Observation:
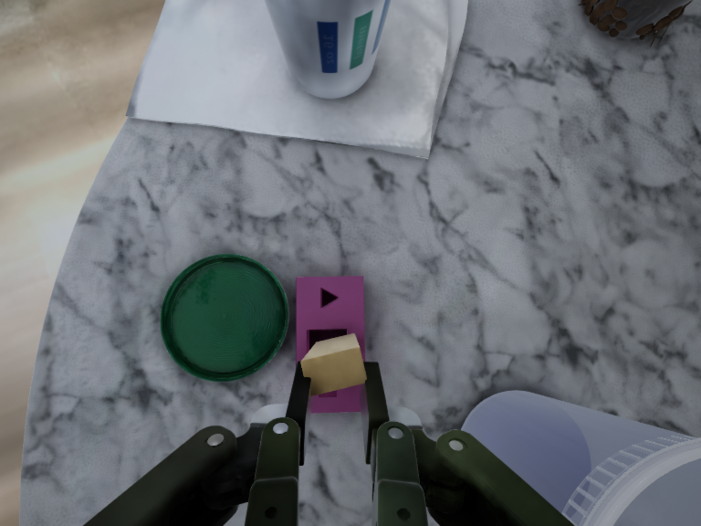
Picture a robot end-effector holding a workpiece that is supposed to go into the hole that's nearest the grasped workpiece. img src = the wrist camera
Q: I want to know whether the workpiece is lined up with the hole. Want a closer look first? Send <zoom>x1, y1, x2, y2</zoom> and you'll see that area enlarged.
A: <zoom>260, 280, 390, 410</zoom>
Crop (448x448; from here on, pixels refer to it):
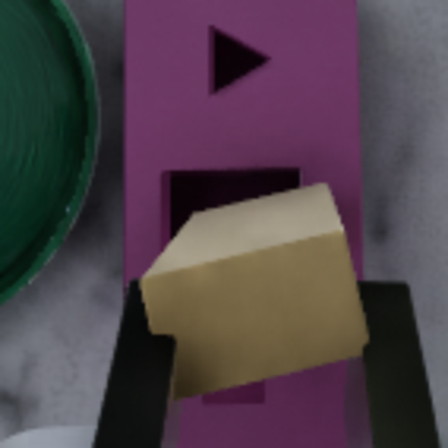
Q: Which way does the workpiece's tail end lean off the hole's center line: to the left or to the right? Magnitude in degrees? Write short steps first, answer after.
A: Leading end at [268, 237]
50 mm back along its center line: [261, 282]
If it were straight, that would be at [266, 280]
The difference has a component of 5.3 px to the left
At about 7.19 px/mm, that's 5.3 / 7.19 = 0.7 mm
Its tail end leans asin(0.7 / 50) = 1° that way, so its leading end points to the right
=> 1 degree left
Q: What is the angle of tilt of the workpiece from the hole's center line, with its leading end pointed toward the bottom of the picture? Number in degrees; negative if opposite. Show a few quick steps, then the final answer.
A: Leading end at [268, 237]
50 mm back along its center line: [261, 282]
If it were straight, that would be at [266, 280]
The difference has a component of 2.8 px toward the bottom of the picture
At about 7.4 px/mm, that's 2.8 / 7.4 = 0.4 mm
Its tail end leans asin(0.4 / 50) = 0° that way
=> 0
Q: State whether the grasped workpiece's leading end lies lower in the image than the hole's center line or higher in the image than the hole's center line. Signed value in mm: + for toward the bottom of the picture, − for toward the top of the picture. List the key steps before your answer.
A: Leading end at [268, 237], hole at [231, 212]
Gap along the axis ≈ 2.2 mm
Pushed straight in, it lands at [268, 236]
Its miss has a component of 23.8 px toward the bottom of the picture
Scale that way ≈ 5.59 px/mm
Offset = 23.8 / 5.59 = 4.3 mm
=> +4.3
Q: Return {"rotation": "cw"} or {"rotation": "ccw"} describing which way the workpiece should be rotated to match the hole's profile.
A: {"rotation": "cw"}
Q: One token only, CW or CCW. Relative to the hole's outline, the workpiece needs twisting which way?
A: CW
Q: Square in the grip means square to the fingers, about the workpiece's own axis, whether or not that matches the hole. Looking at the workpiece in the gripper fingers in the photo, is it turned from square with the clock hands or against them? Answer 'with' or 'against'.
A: against
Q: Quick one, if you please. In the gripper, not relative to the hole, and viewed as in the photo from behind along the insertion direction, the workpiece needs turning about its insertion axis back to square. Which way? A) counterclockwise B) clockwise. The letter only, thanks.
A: B
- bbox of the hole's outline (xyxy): [159, 167, 303, 258]
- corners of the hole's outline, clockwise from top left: [159, 170], [302, 167], [303, 255], [160, 258]
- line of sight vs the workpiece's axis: 7 degrees
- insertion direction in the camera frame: [-0.03, 0.13, 0.99]
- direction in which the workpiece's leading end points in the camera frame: [-0.02, 0.13, 0.99]
